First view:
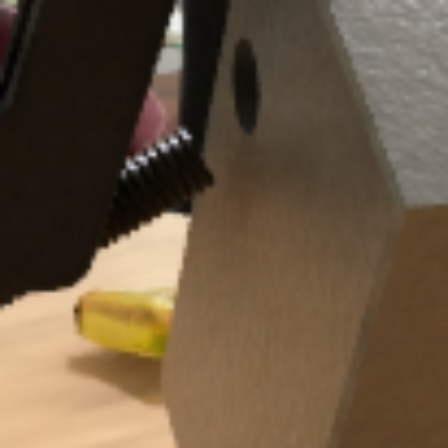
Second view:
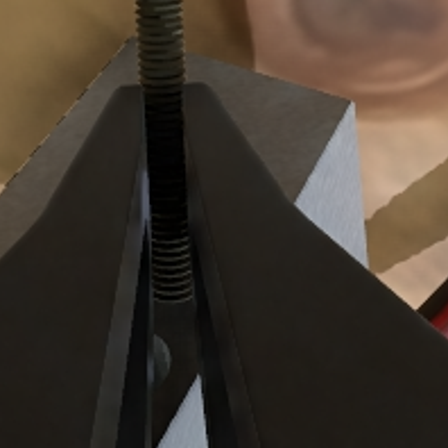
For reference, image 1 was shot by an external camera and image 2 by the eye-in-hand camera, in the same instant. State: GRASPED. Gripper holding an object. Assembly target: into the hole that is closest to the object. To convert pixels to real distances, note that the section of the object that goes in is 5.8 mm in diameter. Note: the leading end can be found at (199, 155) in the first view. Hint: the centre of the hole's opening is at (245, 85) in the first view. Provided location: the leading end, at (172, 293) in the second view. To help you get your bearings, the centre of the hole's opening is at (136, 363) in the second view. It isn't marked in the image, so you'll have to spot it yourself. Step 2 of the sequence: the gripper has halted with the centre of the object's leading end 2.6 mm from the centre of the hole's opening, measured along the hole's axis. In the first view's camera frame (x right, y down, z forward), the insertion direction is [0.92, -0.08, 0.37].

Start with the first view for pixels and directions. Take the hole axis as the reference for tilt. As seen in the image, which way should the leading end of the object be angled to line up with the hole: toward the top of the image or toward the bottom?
bottom
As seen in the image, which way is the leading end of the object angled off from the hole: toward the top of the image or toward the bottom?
top
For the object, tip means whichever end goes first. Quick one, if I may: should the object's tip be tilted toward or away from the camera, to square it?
Away
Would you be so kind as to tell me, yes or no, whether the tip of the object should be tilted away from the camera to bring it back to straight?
Yes
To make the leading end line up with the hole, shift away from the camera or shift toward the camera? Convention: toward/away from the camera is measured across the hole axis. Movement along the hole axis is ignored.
toward
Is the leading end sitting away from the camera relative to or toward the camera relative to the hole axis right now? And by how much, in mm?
6 mm away
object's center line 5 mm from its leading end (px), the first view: (147, 185)
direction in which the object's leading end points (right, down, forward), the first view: [0.86, -0.51, 0.10]
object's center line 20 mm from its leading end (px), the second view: (164, 125)
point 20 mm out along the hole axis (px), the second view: (102, 251)
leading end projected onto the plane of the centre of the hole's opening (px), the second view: (175, 306)
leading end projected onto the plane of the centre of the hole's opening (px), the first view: (230, 153)
